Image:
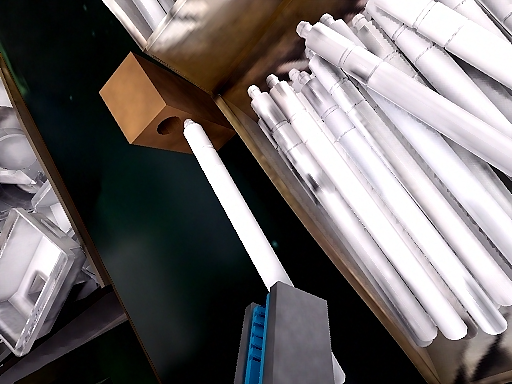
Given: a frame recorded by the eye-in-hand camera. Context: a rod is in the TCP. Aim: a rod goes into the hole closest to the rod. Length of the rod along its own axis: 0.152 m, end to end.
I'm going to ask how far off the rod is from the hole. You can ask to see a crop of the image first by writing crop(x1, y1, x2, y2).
crop(140, 80, 240, 180)
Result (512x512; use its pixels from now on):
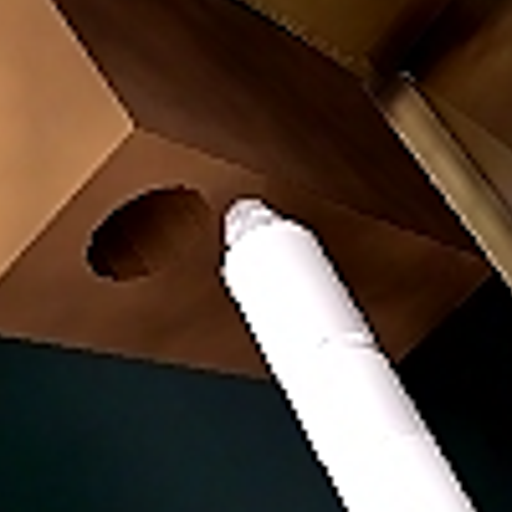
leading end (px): (246, 217)
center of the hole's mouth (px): (150, 234)
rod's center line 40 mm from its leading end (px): (377, 451)
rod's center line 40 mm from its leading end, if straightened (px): (423, 479)
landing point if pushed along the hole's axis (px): (239, 206)
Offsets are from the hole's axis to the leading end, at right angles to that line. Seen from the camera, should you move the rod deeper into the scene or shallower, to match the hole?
Shallower
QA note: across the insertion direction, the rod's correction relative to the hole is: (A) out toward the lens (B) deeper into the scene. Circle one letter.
A
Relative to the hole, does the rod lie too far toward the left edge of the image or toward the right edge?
It lies too far toward the right edge.
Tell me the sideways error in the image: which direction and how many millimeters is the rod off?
Right, 10.6 mm
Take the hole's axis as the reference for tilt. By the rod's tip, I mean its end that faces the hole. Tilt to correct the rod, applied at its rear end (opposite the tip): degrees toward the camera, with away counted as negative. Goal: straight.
-16.0°
